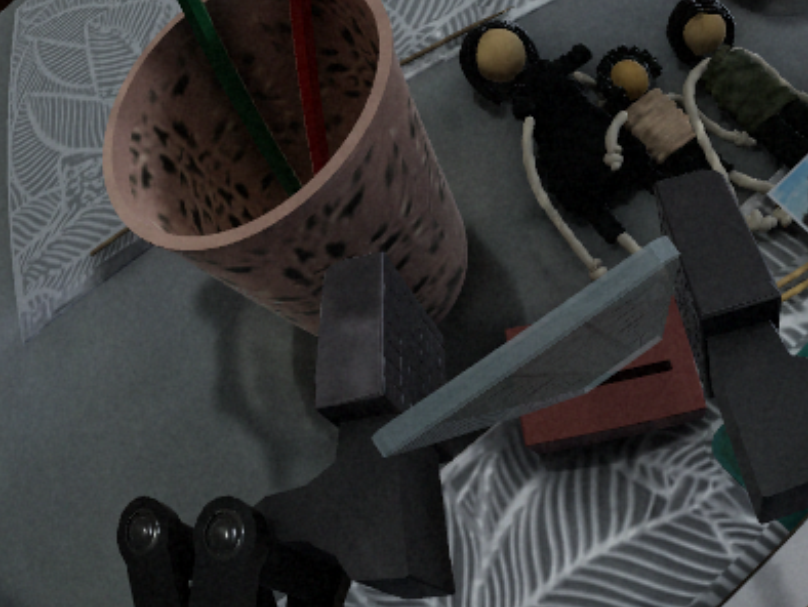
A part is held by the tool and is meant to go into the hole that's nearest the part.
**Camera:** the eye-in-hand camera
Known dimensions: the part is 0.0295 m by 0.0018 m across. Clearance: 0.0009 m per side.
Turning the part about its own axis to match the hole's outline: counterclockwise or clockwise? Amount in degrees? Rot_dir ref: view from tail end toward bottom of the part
Clockwise, 23 degrees

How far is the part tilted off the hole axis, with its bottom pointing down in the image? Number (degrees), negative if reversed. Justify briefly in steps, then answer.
Bottom at [622, 364]
50 mm back along its center line: [613, 363]
If it were straight, that would be at [613, 318]
The difference has a component of 43.3 px down in the image
At about 3.88 px/mm, that's 43.3 / 3.88 = 11.2 mm
Its tail end leans asin(11.2 / 50) = 13° that way, so its bottom points up in the image
=> -13

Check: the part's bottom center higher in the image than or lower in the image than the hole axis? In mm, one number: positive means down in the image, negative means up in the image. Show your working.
Bottom at [622, 364], hole at [624, 375]
Gap along the axis ≈ 5.3 mm
Pushed straight in, it lands at [623, 368]
Its miss has a component of 7.0 px up in the image
Scale that way ≈ 2.96 px/mm
Offset = 7.0 / 2.96 = 2.4 mm
=> -2.4

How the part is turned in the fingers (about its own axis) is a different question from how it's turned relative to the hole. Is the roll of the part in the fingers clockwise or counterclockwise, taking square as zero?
Counterclockwise

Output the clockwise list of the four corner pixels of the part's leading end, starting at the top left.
[584, 387], [657, 336], [660, 340], [588, 392]
